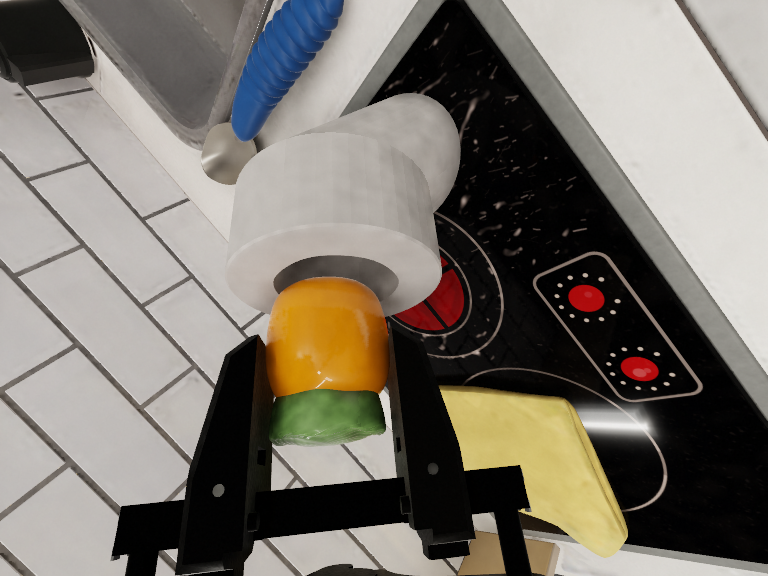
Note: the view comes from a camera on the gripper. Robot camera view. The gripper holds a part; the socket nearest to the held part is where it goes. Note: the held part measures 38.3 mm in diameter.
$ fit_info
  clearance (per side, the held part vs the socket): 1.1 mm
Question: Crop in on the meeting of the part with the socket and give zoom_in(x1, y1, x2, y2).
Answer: zoom_in(160, 230, 430, 500)
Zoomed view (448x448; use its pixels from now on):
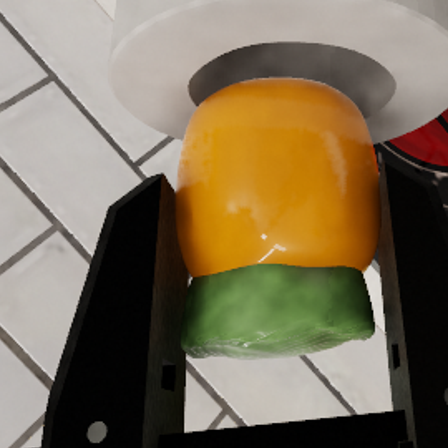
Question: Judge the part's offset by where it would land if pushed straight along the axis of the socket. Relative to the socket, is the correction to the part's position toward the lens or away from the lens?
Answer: Toward the lens
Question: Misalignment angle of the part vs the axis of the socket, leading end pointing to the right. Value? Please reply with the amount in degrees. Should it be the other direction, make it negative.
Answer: 0
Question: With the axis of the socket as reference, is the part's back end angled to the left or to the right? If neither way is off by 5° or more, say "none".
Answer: none
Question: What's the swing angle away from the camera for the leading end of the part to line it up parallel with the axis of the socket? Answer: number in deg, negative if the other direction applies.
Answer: 2
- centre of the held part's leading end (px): (279, 104)
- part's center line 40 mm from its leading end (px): (280, 309)
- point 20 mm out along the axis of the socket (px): (296, 190)
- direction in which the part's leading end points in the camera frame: [-0.06, -0.91, 0.41]
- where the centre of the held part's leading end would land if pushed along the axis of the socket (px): (279, 103)
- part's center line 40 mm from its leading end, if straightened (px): (281, 308)
